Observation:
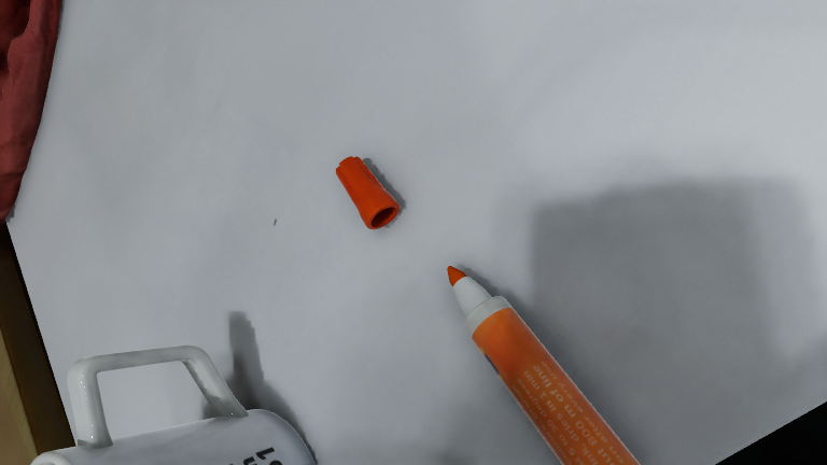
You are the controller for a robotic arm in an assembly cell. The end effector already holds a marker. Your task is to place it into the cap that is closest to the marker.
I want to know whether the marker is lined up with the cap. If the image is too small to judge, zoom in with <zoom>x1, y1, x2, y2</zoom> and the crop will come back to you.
<zoom>330, 120, 530, 320</zoom>
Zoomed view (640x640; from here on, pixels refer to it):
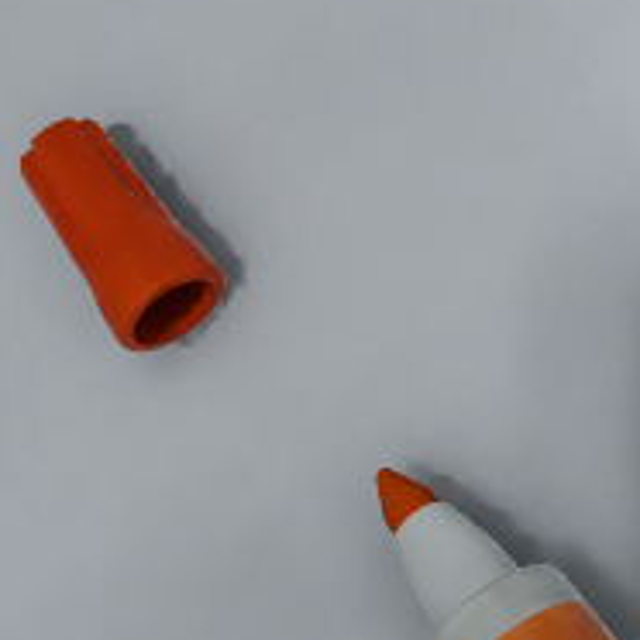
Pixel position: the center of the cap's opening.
(174, 312)
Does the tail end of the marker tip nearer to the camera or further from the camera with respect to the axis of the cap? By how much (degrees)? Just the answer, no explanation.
12.3 deg nearer
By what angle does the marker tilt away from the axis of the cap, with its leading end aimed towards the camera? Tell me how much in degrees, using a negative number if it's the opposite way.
-12.3
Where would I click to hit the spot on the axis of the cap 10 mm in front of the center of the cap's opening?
(219, 376)
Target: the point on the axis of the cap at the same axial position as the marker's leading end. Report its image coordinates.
(320, 521)
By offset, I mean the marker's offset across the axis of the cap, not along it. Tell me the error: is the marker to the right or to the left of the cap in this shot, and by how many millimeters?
To the right, 8.5 millimeters
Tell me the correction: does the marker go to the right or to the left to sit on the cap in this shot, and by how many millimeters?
To the left, 8.5 millimeters
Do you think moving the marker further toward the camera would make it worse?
Yes
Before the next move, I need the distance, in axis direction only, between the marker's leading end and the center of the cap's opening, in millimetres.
31.1
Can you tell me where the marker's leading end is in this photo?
(379, 469)
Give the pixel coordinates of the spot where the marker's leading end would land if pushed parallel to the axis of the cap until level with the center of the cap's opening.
(227, 262)
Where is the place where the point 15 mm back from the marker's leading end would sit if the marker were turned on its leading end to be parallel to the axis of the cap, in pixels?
(460, 580)
